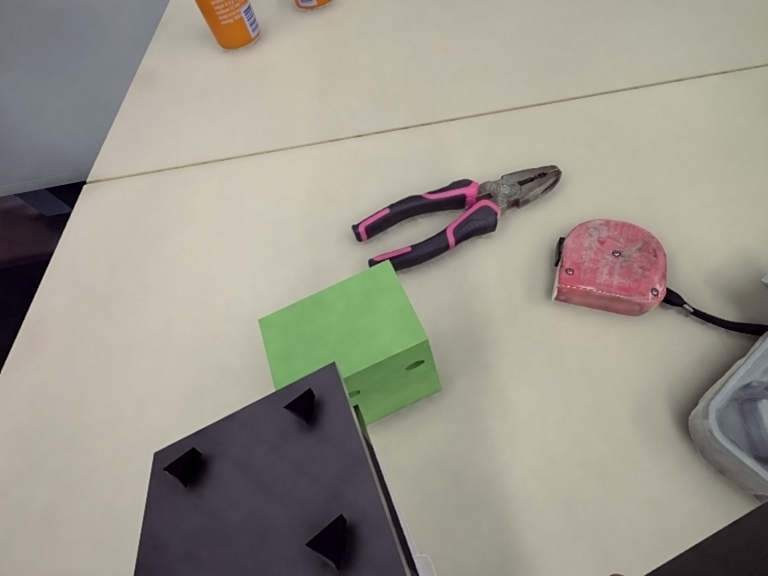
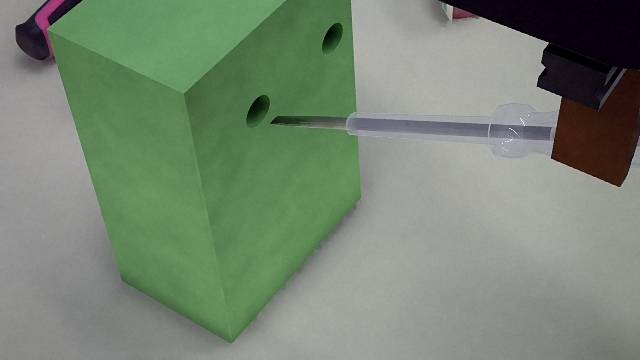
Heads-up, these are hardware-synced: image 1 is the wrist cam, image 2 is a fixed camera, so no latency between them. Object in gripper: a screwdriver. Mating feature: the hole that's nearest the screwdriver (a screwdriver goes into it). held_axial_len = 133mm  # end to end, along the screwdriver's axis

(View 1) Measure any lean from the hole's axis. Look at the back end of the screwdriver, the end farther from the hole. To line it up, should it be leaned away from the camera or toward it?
Away
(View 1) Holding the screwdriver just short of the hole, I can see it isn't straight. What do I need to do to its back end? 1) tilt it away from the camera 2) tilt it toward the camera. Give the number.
1
